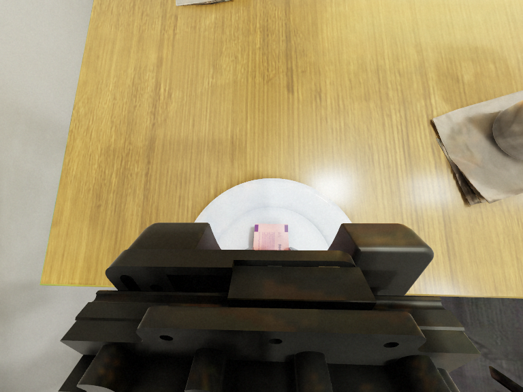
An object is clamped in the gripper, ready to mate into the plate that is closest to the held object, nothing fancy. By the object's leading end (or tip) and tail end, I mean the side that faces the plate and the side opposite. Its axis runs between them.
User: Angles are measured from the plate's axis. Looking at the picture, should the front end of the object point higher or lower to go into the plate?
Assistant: higher

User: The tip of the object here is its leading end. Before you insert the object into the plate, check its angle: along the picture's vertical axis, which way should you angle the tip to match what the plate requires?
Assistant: Up

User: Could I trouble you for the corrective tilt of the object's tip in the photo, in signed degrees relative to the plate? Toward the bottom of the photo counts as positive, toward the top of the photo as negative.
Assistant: -8°

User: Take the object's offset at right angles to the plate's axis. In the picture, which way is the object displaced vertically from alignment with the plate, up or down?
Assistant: Up
